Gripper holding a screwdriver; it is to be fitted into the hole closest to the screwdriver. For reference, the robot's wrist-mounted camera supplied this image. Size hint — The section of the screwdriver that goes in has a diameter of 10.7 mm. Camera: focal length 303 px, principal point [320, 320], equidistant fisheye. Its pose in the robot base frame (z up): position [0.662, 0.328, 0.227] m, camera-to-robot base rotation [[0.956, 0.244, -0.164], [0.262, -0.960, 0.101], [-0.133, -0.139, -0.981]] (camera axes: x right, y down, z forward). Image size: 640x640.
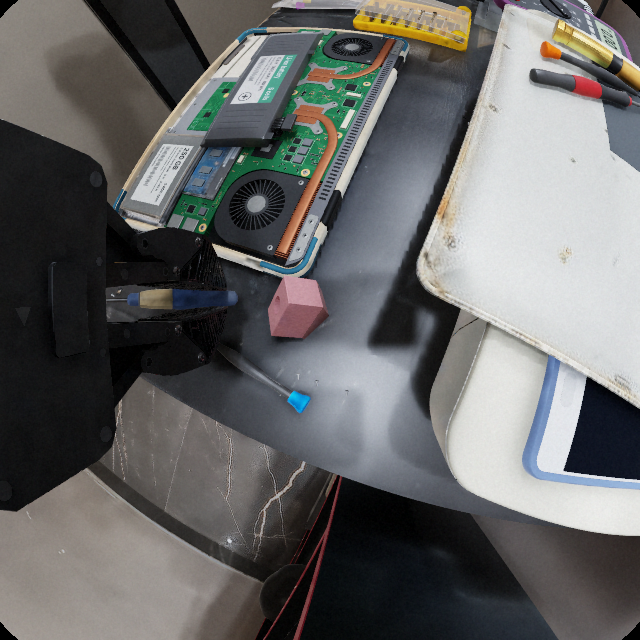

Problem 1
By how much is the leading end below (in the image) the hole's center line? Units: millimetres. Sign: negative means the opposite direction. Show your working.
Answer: Leading end at [237, 298], hole at [276, 305]
Gap along the axis ≈ 26.0 mm
Pushed straight in, it lands at [273, 302]
Its miss has a component of 2.9 px up in the image
Scale that way ≈ 1.45 px/mm
Offset = 2.9 / 1.45 = 2.0 mm
=> -2.0
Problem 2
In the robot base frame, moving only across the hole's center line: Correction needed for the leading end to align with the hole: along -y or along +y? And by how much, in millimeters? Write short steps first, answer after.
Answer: Move down in the image ≈ 2.0 mm, along [0.13, -0.98, -0.16]
Move farther from the camera ≈ -8.3 mm, along [-0.59, 0.05, -0.81]
y: 2.0 × -0.98 + -8.3 × 0.05 = -2.4 mm
=> -y, 2.4 mm
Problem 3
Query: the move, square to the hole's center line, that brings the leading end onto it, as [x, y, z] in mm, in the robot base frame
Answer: [5.1, -2.4, 6.3]
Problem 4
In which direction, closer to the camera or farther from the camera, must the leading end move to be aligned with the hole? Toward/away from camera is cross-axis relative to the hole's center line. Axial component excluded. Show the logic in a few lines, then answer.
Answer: Leading end at [237, 298], hole at [276, 305]
Gap along the axis ≈ 26.0 mm
Pushed straight in, it lands at [273, 302]
Its miss has a component of 3.7 px farther from the camera
Scale that way ≈ 0.45 px/mm
Offset = 3.7 / 0.45 = 8.2 mm
=> Closer
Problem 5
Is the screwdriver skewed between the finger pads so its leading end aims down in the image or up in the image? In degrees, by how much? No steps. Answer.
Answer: Down, 1°
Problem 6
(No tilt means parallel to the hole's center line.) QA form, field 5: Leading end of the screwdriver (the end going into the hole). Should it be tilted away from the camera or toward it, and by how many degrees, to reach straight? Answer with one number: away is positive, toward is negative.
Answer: -3°
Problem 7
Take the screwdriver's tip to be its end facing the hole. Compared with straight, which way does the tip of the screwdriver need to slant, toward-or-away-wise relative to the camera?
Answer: Toward the camera
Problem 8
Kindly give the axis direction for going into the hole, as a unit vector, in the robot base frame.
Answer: [0.80, 0.19, -0.57]
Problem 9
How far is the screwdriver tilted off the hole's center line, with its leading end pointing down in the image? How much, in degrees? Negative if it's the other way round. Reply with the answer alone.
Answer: -6
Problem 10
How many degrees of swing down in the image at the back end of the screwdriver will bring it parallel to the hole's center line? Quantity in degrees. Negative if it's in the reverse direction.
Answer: -6
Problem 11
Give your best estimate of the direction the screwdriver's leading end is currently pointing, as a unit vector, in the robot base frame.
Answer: [0.75, 0.30, -0.59]
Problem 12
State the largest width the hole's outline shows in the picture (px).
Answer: 19 px
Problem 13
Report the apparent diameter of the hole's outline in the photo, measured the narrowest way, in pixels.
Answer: 6 px
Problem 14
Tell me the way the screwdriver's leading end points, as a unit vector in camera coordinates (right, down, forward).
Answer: [0.87, -0.03, 0.49]
